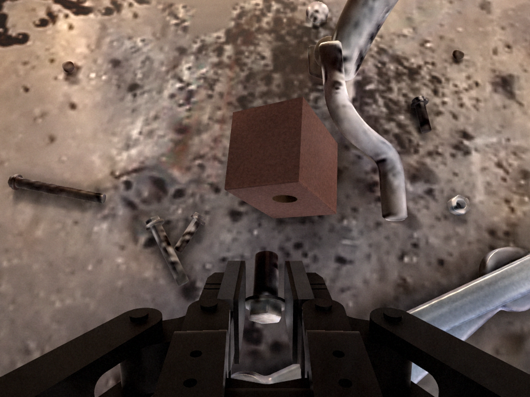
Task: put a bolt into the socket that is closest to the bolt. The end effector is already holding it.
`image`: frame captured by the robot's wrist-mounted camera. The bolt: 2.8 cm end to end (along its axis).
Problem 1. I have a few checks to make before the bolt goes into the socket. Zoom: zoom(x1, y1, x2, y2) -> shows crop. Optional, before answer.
zoom(190, 160, 370, 340)
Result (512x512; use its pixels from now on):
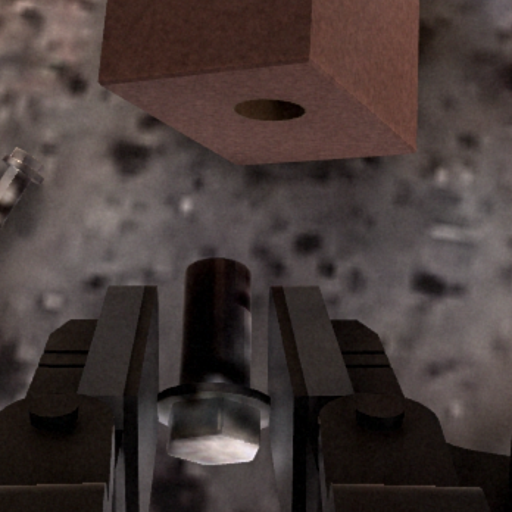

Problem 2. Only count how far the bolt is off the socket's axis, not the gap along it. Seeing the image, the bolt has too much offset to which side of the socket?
The left

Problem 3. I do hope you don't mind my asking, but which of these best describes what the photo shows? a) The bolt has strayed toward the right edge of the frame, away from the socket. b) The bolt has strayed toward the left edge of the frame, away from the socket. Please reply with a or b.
b

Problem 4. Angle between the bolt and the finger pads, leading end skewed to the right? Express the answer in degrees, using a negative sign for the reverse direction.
3

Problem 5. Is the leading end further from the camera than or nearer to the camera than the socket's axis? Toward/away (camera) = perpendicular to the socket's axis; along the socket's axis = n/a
nearer

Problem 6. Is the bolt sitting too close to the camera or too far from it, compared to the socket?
Too close

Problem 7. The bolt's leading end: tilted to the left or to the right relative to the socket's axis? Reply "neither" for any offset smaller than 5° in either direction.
neither

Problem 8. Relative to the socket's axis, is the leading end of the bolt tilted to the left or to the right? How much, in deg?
1° left

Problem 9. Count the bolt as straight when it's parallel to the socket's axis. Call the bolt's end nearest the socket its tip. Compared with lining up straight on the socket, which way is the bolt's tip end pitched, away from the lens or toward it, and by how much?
Away from the lens, 18°

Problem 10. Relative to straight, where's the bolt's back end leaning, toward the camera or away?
It's leaning toward the camera.
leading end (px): [218, 272]
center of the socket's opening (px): [269, 110]
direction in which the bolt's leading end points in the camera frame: [0.05, -0.80, 0.59]
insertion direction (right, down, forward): [0.07, -0.95, 0.31]
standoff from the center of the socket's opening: 27.3 mm
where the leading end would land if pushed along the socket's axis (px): [230, 103]
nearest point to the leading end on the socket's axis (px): [259, 277]
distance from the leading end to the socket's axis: 6.7 mm
